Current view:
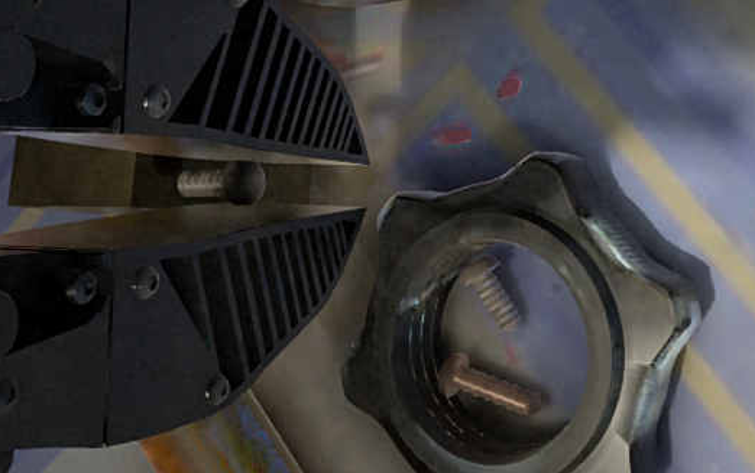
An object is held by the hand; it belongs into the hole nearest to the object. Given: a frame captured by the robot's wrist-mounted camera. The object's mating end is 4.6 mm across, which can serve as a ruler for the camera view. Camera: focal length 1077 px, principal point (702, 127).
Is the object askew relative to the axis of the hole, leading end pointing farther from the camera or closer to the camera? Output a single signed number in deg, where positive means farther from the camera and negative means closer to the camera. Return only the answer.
0

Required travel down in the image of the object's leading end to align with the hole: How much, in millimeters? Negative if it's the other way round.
-4.2

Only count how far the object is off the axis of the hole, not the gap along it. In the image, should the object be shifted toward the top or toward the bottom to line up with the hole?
Toward the top
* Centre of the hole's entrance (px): (168, 159)
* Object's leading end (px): (179, 184)
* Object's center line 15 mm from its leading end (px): (248, 181)
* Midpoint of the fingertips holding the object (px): (290, 183)
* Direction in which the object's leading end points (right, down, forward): [-0.94, 0.04, 0.35]
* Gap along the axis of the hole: 2.4 mm
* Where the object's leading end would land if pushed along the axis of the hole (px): (168, 184)
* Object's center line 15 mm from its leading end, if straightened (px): (247, 183)
